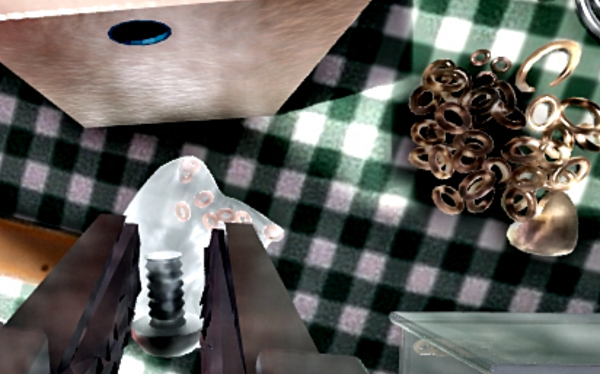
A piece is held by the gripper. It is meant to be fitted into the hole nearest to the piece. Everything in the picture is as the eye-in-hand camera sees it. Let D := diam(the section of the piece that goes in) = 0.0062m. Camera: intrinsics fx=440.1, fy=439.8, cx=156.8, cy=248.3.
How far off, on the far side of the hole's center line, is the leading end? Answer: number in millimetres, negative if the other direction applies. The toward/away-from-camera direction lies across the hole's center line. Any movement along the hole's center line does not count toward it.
3.6

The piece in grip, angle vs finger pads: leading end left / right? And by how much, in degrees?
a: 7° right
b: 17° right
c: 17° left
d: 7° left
d

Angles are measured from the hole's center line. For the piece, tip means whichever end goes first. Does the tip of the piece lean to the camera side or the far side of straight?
It leans to the camera side, by 6°.

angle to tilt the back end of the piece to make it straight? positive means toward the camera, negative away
+6°

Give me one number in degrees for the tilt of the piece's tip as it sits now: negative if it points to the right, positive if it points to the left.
+2°

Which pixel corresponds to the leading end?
(163,255)

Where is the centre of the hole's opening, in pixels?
(139,33)

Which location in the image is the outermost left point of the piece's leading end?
(143,256)

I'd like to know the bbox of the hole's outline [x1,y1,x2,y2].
[111, 21, 167, 44]

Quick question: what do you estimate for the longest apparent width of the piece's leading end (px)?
38 px

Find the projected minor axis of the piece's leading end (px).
8 px

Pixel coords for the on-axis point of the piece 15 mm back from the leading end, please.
(169,343)

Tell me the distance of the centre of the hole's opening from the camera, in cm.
7.1 cm

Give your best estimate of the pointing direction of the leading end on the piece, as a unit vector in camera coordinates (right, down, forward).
[-0.07, -0.98, -0.19]

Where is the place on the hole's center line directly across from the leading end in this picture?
(150,258)

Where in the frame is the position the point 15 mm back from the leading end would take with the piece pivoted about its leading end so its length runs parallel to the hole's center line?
(167,347)

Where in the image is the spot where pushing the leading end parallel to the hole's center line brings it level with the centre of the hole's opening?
(153,42)

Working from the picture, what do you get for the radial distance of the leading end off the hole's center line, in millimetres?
4.2 mm
